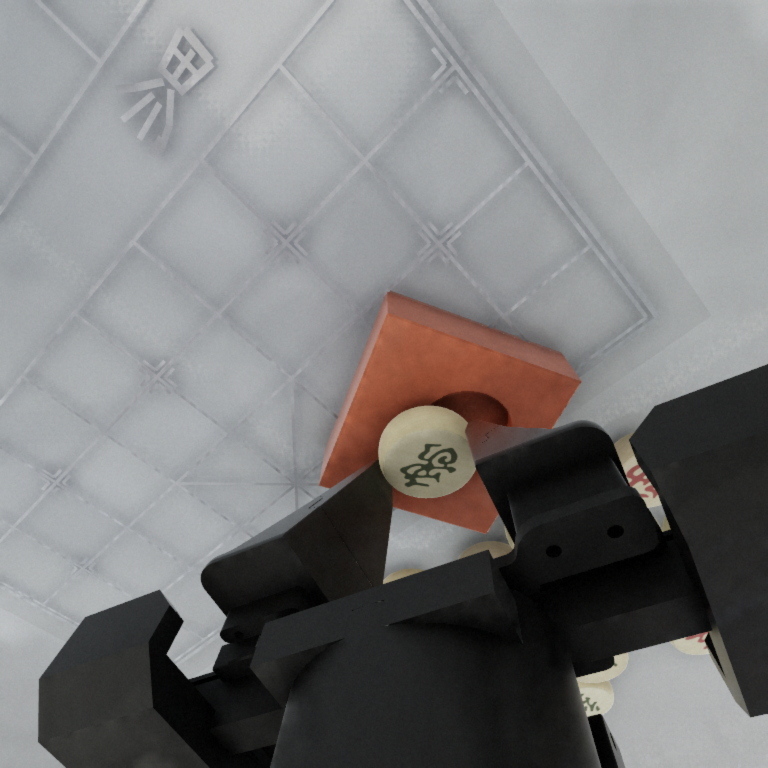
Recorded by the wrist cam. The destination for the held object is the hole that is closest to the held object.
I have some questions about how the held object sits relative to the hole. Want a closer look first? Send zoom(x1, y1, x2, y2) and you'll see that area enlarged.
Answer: zoom(230, 250, 550, 570)
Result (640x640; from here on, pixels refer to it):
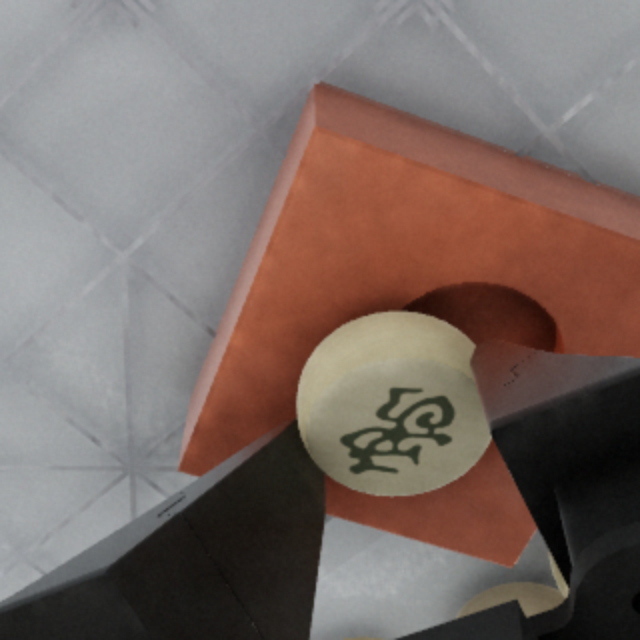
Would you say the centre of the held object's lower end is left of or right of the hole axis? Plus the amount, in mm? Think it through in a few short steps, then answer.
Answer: Leading end at (393, 382), hole at (468, 365)
Gap along the axis ≈ 5.9 mm
Pushed straight in, it lands at (390, 365)
Its miss has a component of 76.5 px left
Scale that way ≈ 5.16 px/mm
Offset = 76.5 / 5.16 = 14.8 mm
So: Left, 14.8 mm
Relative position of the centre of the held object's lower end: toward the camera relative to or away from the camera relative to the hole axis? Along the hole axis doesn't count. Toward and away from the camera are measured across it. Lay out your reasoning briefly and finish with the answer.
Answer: Leading end at (393, 382), hole at (468, 365)
Gap along the axis ≈ 5.9 mm
Pushed straight in, it lands at (390, 365)
Its miss has a component of 13.5 px toward the camera
Scale that way ≈ 4.28 px/mm
Offset = 13.5 / 4.28 = 3.2 mm
So: Toward
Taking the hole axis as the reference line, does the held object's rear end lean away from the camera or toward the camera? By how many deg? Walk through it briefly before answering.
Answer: Leading end at (393, 382)
10 mm back along its center line: (397, 418)
If it were straight, that would be at (396, 413)
The difference has a component of 4.8 px away from the camera
At about 4.49 px/mm, that's 4.8 / 4.49 = 1.1 mm
Its rear end leans asin(1.1 / 10) = 6° that way, so its leading end points toward the camera
So: Away, 6°
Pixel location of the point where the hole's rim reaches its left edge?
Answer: (374, 381)
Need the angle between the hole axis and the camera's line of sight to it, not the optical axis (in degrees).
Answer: 34°
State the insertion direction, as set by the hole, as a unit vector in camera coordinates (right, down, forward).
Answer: [0.00, -0.47, 0.88]
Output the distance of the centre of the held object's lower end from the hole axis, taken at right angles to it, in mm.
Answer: 15.1 mm
